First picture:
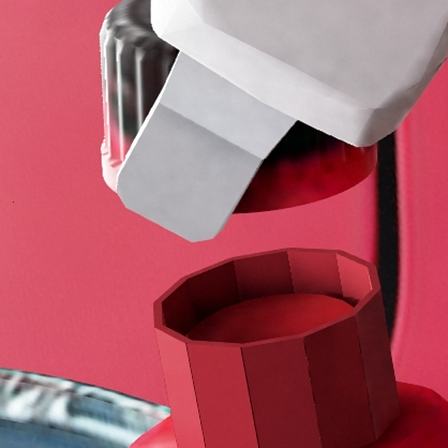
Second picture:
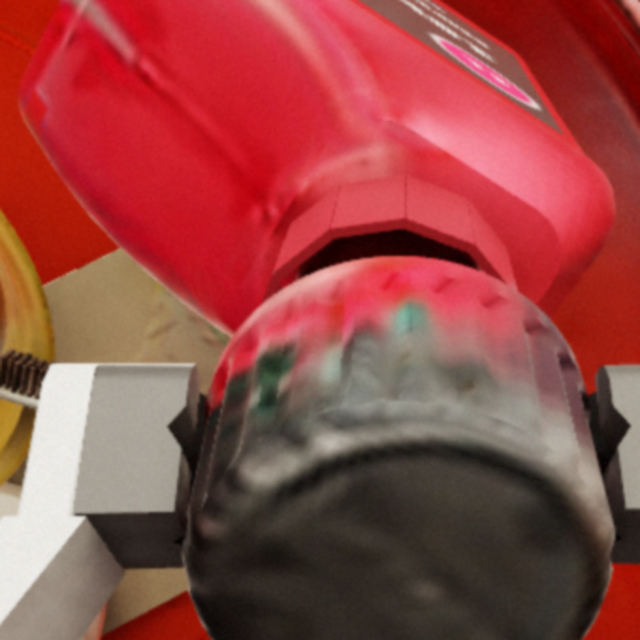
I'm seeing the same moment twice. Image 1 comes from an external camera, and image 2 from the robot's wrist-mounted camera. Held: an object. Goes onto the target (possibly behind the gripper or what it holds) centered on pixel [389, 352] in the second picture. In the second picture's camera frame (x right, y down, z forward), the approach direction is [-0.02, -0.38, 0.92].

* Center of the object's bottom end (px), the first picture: (240, 163)
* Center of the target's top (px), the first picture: (265, 295)
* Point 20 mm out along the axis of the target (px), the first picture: (246, 183)
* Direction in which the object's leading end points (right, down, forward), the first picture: [0.06, 0.94, 0.34]
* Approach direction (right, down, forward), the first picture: [0.16, 0.92, 0.34]
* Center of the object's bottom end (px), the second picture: (398, 427)
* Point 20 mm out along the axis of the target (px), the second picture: (386, 420)
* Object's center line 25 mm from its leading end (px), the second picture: (400, 575)
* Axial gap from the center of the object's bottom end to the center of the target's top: 23.1 mm
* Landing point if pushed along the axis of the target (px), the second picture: (400, 347)
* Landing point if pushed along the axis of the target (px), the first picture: (262, 292)

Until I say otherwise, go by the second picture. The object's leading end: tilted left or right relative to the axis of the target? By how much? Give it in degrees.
Left, 1°

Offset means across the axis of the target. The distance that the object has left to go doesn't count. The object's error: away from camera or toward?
Toward the camera.

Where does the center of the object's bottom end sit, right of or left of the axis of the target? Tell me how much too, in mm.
Right, 1.5 mm

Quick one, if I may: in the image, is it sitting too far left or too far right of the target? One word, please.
right

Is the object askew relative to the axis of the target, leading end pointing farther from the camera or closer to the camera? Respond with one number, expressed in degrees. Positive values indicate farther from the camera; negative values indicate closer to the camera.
-6

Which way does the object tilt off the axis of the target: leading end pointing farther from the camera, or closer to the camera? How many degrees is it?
Closer, 6°

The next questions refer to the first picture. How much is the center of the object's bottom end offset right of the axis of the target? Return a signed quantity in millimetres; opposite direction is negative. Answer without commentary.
-0.4
